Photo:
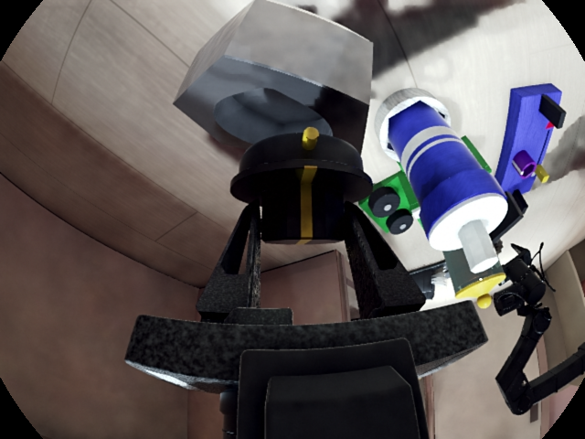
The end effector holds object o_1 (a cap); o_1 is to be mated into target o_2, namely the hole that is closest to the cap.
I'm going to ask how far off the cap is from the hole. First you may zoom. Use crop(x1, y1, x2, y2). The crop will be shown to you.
crop(130, 0, 460, 330)
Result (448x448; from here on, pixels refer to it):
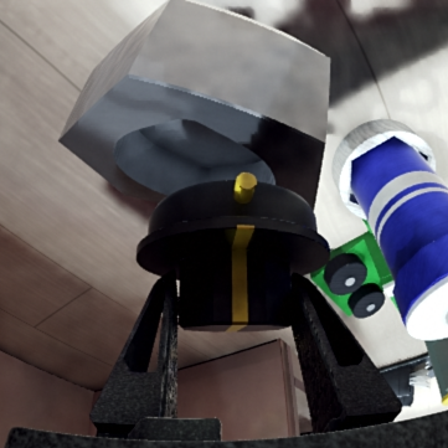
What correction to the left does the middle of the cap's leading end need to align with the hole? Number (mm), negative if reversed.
22.3
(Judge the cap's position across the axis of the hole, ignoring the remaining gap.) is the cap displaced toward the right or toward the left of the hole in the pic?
toward the right
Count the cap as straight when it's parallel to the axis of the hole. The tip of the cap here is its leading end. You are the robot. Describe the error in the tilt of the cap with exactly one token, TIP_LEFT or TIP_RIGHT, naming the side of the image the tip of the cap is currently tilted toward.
TIP_LEFT
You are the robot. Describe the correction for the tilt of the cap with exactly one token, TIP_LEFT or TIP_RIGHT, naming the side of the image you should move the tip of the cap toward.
TIP_RIGHT
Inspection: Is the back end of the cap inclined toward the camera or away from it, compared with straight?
The back end is inclined 7° toward the camera.
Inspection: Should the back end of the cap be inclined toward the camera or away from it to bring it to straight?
The back end should be inclined 7° away from the camera.
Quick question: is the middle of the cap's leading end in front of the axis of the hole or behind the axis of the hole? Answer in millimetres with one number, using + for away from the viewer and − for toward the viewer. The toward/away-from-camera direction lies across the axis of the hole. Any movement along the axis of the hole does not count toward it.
-13.1
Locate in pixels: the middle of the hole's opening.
(192, 173)
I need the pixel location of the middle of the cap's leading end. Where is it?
(232, 219)
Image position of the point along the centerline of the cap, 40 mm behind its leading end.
(233, 313)
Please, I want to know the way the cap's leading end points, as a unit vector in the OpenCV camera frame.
[0.00, -0.99, 0.16]
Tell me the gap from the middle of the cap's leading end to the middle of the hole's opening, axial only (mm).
23.1 mm
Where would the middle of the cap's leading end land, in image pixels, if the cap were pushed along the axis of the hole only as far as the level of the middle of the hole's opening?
(242, 172)
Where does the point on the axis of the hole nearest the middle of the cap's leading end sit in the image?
(181, 217)
